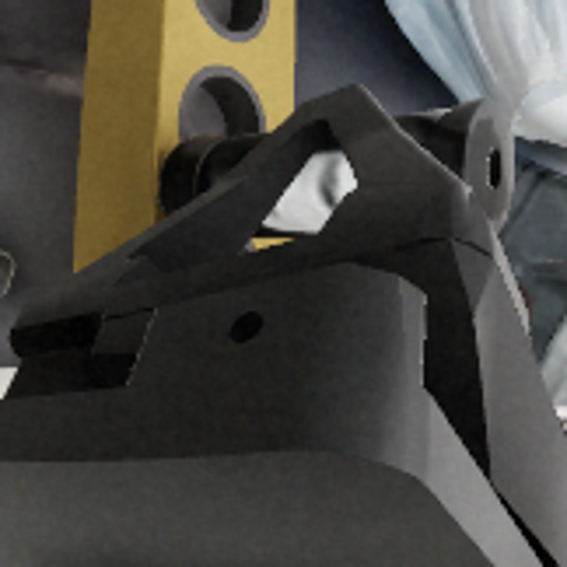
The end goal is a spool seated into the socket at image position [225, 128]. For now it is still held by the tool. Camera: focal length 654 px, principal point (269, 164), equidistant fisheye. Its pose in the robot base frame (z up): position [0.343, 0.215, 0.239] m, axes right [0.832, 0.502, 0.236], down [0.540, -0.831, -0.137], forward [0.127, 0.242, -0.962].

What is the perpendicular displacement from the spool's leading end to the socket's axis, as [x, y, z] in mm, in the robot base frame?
[0.0, 22.2, -8.7]
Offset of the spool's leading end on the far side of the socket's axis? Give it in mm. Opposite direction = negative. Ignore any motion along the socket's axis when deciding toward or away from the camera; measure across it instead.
-17.8
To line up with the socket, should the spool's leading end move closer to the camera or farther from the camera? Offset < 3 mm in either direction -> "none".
farther
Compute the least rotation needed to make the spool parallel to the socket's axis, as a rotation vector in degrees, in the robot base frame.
[-3, 3, 1]
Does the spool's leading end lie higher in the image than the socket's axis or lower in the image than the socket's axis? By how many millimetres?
15.9 mm lower
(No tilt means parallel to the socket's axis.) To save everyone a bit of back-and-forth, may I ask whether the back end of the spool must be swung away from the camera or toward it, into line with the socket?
Away
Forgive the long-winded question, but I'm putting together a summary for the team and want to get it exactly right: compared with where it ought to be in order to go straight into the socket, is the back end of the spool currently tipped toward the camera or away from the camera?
Toward
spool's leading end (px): (198, 189)
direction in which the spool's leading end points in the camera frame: [-0.74, 0.07, 0.67]
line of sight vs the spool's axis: 42°
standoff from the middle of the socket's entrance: 3.7 mm
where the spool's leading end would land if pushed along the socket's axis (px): (188, 190)
